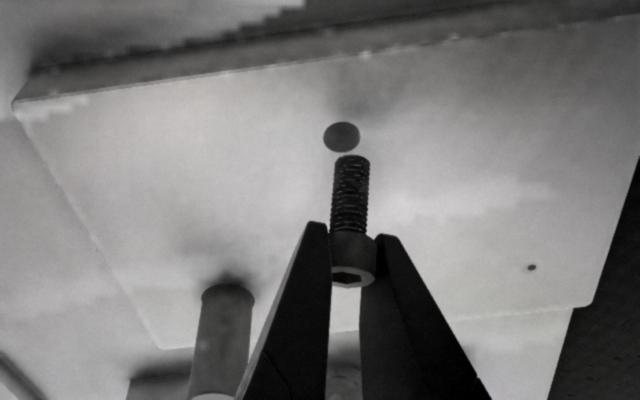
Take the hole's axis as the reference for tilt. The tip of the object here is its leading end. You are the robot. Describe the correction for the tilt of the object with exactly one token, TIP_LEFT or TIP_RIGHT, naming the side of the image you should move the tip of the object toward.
TIP_LEFT

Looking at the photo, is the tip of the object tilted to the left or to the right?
To the right.

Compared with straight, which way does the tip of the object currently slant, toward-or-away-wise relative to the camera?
Toward the camera

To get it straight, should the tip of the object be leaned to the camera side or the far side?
Lean it 19° to the far side.

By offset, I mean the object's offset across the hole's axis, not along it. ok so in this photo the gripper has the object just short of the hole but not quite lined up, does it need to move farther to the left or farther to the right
farther to the left

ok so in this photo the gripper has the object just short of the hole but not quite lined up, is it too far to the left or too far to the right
too far to the right
